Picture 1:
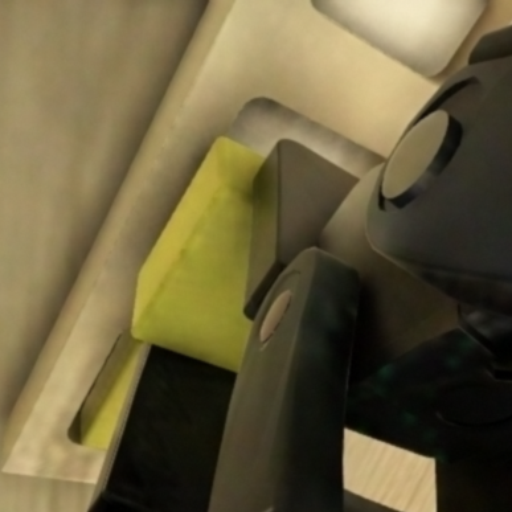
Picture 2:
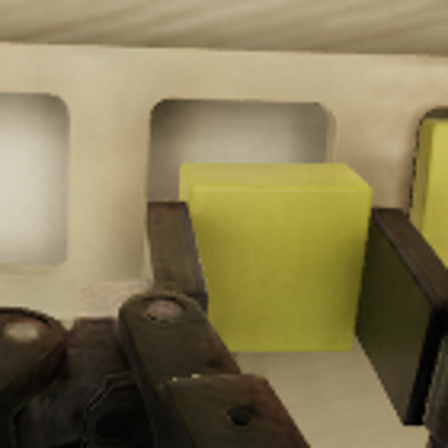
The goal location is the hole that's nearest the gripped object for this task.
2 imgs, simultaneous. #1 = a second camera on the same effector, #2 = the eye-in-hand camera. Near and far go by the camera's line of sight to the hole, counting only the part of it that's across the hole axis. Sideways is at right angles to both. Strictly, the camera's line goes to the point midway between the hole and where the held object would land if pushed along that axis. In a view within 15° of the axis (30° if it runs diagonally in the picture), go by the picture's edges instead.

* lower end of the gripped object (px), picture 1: (254, 242)
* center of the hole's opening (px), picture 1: (286, 213)
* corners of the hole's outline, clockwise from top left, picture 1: (251, 88), (410, 170), (313, 309), (159, 259)
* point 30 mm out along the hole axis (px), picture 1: (342, 310)
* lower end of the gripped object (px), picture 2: (257, 242)
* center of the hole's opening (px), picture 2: (236, 194)
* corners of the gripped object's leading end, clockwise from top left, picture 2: (180, 160), (348, 163), (329, 317), (172, 316)
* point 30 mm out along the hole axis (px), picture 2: (245, 221)
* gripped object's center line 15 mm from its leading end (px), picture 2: (273, 269)
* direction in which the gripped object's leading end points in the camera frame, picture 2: [-0.05, -0.37, 0.93]
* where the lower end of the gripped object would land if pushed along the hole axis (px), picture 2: (254, 233)
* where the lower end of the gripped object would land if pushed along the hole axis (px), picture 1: (243, 217)
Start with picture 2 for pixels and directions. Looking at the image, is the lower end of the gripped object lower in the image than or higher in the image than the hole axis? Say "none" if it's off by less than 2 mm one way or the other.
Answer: lower
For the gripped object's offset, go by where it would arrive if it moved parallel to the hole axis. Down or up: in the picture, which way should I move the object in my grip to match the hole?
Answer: up
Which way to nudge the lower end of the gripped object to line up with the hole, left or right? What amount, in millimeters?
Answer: left, 3.7 mm
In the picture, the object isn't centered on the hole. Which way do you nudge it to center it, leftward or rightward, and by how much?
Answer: Leftward, 3.7 mm
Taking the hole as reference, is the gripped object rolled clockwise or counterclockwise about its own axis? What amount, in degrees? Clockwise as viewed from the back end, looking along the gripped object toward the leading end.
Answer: 0°
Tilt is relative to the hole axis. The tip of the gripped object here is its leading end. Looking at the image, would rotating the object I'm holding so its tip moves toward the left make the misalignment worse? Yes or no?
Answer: Yes
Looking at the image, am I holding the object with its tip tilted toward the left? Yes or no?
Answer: Yes
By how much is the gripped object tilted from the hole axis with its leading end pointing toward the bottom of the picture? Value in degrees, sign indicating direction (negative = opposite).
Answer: -7
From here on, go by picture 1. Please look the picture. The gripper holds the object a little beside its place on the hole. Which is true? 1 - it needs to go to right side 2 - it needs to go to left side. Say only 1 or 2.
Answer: 1
